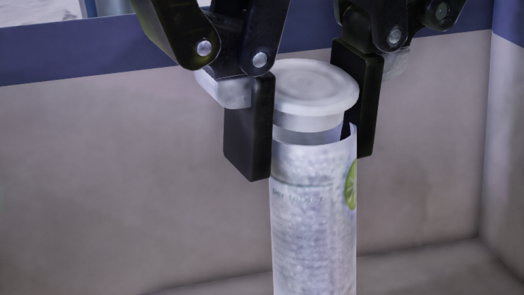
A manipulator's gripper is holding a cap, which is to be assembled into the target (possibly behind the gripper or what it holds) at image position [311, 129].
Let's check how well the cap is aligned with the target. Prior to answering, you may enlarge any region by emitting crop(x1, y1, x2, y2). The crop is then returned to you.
crop(230, 40, 410, 220)
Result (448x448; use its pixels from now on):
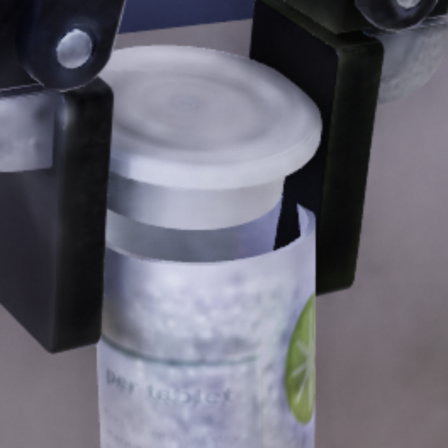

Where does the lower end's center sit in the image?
[179, 176]

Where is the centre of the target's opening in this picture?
[203, 221]

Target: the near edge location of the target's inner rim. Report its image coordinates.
[204, 263]

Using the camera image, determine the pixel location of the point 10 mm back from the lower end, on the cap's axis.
[187, 109]

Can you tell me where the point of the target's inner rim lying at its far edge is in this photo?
[201, 183]

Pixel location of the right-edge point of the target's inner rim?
[309, 219]

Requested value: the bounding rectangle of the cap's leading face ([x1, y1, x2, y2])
[76, 127, 282, 229]

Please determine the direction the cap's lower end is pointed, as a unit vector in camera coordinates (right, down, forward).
[-0.07, 0.85, 0.52]

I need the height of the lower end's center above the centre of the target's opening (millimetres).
6.1 mm

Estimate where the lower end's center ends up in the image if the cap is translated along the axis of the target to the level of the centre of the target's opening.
[180, 219]

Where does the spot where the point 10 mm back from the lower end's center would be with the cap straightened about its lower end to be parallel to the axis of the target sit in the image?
[177, 104]

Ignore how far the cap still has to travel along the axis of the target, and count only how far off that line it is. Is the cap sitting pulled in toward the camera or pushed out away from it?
Pushed out away from the camera, 0.9 mm.

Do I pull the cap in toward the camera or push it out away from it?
Pull it in toward the camera, 0.9 mm.

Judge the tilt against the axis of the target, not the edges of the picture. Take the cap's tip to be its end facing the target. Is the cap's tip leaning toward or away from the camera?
It's leaning away from the camera.

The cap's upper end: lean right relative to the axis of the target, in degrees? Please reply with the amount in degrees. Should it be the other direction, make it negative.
+7

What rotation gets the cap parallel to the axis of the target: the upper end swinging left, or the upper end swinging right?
Left
